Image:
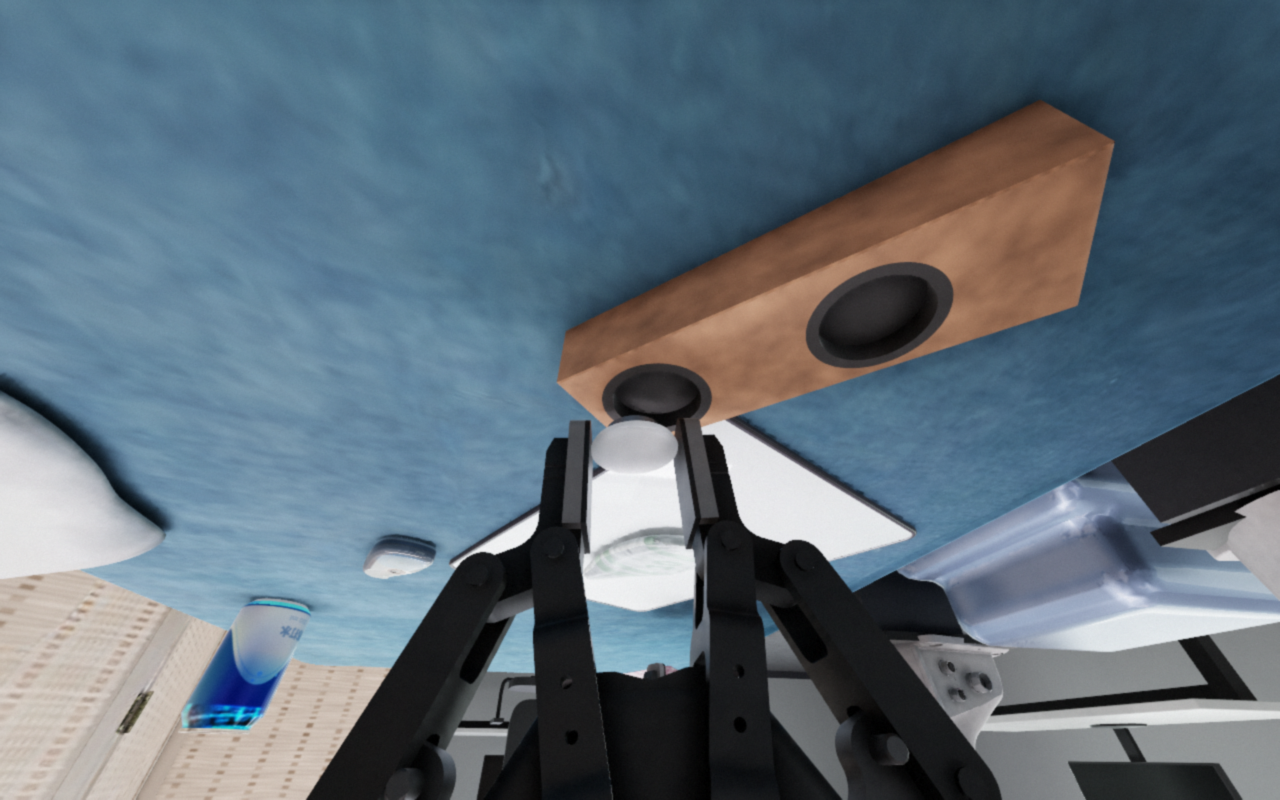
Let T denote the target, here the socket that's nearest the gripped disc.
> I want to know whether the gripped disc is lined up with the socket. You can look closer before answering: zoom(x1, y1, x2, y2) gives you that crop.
zoom(540, 270, 780, 510)
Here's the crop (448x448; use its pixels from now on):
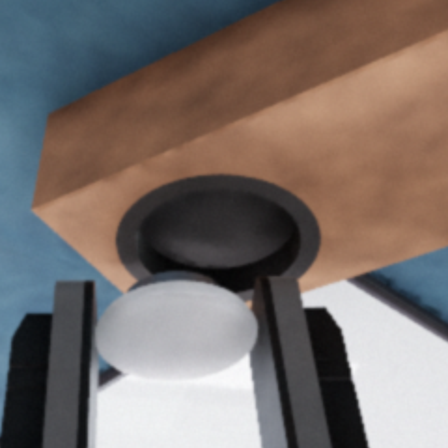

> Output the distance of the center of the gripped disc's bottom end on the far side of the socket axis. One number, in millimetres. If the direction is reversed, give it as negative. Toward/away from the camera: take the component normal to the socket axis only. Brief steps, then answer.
Leading end at [174, 301], socket at [217, 245]
Gap along the axis ≈ 13.8 mm
Pushed straight in, it lands at [175, 244]
Its miss has a component of 1.2 px nearer to the camera
Scale that way ≈ 3.2 px/mm
Offset = 1.2 / 3.2 = 0.4 mm
Answer: -0.4

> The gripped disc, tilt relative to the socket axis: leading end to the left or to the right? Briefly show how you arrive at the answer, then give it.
Leading end at [174, 301]
10 mm back along its center line: [177, 347]
If it were straight, that would be at [173, 347]
The difference has a component of 3.6 px to the right
At about 5.58 px/mm, that's 3.6 / 5.58 = 0.6 mm
Its tail end leans asin(0.6 / 10) = 3° that way, so its leading end points to the left
Answer: Left
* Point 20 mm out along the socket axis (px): [219, 330]
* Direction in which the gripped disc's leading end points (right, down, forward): [-0.06, -0.78, 0.62]
